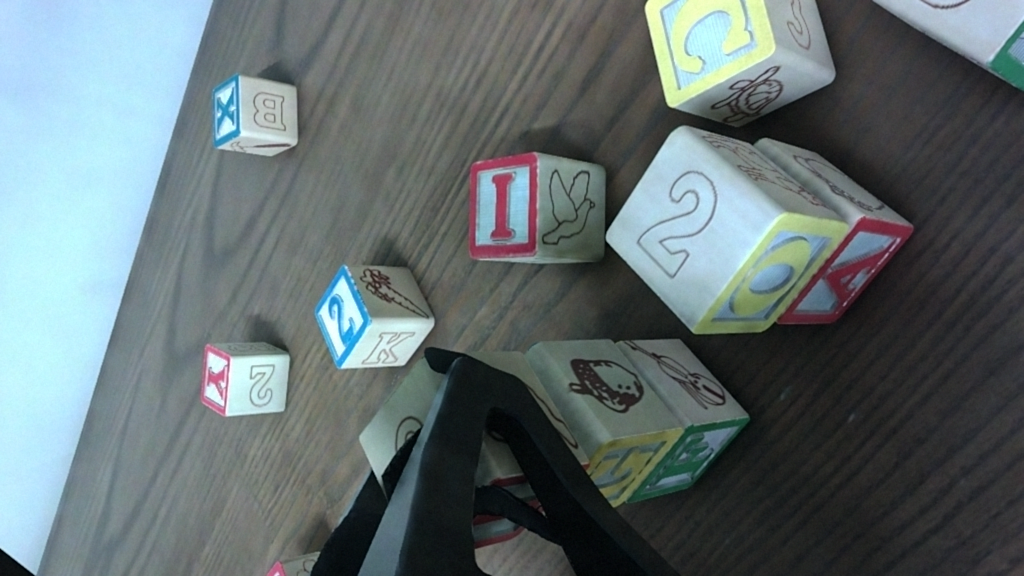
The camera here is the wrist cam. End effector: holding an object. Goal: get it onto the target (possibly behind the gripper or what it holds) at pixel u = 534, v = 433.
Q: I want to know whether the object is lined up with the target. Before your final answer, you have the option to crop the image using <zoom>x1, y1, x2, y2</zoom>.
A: <zoom>390, 230, 730, 570</zoom>
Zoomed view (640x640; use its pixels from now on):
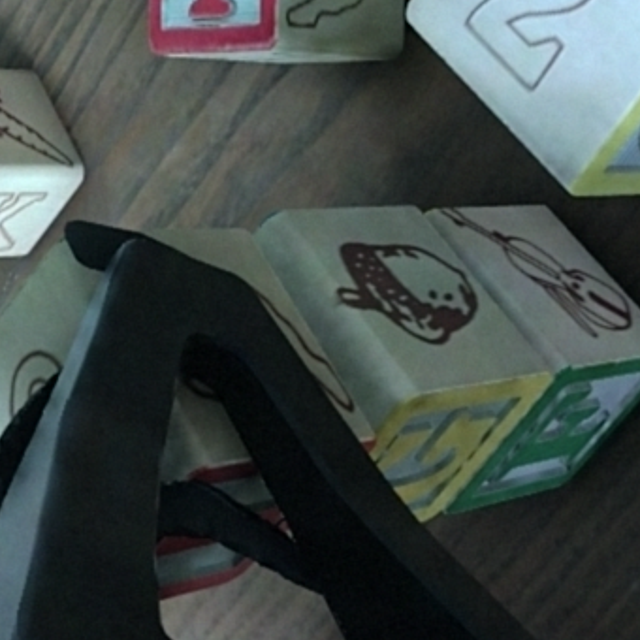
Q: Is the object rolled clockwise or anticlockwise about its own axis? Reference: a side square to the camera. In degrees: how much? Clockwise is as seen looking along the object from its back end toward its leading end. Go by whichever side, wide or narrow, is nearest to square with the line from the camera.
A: Anticlockwise, 30°
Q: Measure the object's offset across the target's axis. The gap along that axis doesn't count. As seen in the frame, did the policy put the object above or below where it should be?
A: Below
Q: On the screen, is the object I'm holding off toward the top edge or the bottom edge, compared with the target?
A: bottom
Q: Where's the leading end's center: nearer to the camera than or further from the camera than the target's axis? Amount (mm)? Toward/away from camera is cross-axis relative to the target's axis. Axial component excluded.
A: Nearer, 1.7 mm
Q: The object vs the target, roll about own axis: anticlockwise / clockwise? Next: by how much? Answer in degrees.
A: Clockwise, 5°
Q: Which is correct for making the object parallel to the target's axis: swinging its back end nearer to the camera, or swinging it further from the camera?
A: Further
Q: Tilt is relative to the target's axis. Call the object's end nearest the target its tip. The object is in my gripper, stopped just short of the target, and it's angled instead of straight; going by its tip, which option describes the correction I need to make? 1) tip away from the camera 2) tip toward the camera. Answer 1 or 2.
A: 2
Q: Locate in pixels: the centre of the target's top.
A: (272,383)
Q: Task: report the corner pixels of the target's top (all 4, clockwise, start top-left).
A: (265,210), (406,402), (280,559), (159,368)
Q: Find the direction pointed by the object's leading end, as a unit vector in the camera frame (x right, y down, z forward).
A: [0.68, 0.05, 0.73]
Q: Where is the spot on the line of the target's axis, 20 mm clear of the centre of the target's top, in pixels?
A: (148,401)
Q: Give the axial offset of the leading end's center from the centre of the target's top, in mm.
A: 6.6 mm
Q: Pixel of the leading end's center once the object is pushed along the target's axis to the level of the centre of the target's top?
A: (284,398)
